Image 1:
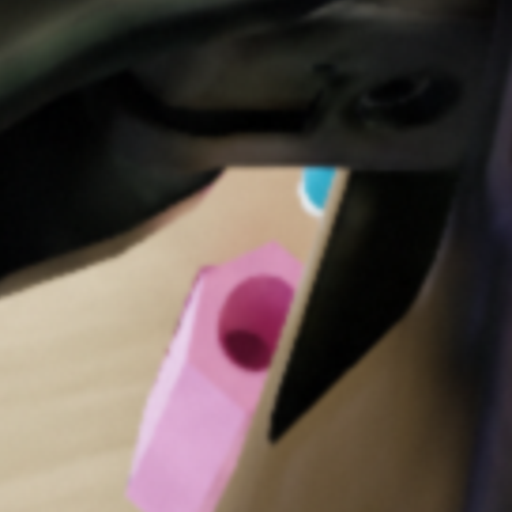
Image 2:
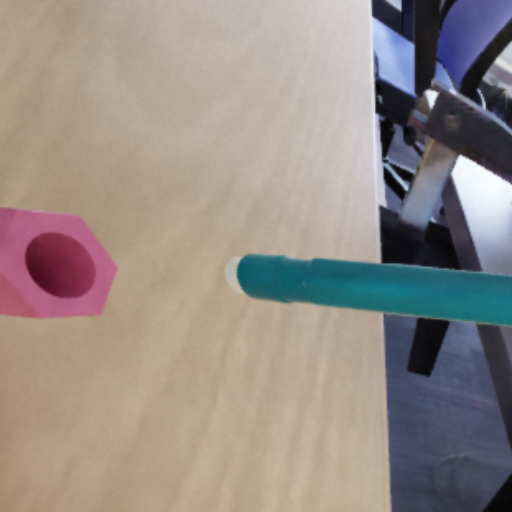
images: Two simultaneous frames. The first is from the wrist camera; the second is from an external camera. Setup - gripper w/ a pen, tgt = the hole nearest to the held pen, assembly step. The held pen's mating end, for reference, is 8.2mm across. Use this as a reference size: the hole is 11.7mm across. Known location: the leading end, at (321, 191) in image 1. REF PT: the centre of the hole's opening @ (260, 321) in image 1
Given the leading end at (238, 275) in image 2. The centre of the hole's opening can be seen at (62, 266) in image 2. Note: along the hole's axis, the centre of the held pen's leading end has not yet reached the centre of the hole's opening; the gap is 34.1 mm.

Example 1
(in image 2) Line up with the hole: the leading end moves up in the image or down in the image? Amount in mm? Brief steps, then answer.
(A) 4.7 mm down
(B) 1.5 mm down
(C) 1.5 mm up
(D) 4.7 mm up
Leading end at (238, 275), hole at (62, 266)
Gap along the axis ≈ 34.1 mm
Pushed straight in, it lands at (59, 257)
Its miss has a component of 8.8 px up in the image
Scale that way ≈ 5.76 px/mm
Offset = 8.8 / 5.76 = 1.5 mm
Answer: B
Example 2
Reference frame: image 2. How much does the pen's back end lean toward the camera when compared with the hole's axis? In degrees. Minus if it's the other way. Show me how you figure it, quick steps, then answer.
If it were straight, the pen would be seen about 51° from end-on
It's seen about 43° from end-on
Its back end leans 51 - 43 = 8° toward the camera, so its leading end points away from the camera
Answer: 8
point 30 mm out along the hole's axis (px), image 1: (319, 198)
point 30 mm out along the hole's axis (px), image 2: (219, 281)
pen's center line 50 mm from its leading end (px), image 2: (495, 300)
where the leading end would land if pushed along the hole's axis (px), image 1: (254, 333)
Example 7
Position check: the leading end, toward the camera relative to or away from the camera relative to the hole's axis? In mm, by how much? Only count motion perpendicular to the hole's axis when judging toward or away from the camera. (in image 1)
toward, 1.6 mm
